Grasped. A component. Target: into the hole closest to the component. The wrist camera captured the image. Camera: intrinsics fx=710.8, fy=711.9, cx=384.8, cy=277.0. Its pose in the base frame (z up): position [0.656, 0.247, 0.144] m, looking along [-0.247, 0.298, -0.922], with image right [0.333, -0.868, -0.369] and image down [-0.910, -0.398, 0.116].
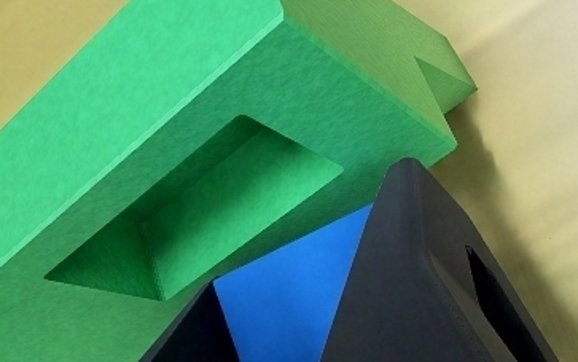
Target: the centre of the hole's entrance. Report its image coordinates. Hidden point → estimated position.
[196, 222]
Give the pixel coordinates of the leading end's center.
[330, 244]
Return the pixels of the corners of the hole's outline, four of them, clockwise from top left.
[40, 278], [241, 112], [346, 169], [164, 301]
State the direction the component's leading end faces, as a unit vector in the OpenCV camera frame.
[-0.37, -0.89, 0.26]
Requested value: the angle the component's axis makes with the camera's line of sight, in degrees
71°
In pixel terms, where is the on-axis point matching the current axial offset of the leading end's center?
[204, 248]
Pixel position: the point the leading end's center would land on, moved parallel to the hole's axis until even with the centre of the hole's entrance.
[321, 222]
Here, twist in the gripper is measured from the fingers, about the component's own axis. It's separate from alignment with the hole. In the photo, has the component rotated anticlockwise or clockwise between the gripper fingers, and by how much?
It has rotated 15° clockwise between the fingers.
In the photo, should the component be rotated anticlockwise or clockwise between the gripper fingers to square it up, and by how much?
It should be rotated 15° anticlockwise between the fingers.
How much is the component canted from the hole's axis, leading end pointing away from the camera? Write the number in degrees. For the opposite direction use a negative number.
-8
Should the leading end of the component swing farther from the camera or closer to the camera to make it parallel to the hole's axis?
farther
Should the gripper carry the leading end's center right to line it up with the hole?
no
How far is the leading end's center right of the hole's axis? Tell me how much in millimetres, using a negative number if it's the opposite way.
16
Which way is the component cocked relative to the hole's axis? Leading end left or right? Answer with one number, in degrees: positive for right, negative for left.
-1
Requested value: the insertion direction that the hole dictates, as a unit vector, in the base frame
[0.56, 0.76, -0.33]
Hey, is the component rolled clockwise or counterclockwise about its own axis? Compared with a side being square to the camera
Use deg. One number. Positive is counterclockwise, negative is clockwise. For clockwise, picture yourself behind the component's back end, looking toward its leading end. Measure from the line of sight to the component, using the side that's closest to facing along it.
12
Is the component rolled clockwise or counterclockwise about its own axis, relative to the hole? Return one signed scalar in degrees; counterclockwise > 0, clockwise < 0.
-15
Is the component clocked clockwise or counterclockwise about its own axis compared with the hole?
clockwise
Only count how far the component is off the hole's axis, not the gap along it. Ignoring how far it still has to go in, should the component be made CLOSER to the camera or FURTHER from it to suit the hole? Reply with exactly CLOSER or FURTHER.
CLOSER
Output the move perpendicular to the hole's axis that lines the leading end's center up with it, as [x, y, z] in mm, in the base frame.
[-3.1, 9.4, 16.3]
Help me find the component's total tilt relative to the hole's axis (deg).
8°
